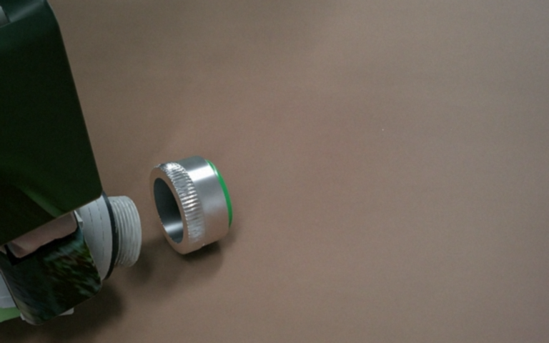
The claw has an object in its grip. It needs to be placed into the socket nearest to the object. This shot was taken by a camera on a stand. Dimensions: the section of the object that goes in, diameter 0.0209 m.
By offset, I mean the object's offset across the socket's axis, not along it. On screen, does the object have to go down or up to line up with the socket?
Up
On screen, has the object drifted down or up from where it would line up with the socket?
Down
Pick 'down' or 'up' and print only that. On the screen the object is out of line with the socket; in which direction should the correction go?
up
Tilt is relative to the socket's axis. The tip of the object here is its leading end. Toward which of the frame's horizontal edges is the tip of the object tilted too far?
Toward the bottom edge
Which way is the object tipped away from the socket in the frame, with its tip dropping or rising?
dropping
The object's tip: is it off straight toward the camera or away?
Away, by 8°.
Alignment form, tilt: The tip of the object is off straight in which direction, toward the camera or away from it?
The tip is off straight by 8° away from the camera.
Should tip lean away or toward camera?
toward
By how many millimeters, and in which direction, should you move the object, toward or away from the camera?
6.7 mm away from the camera
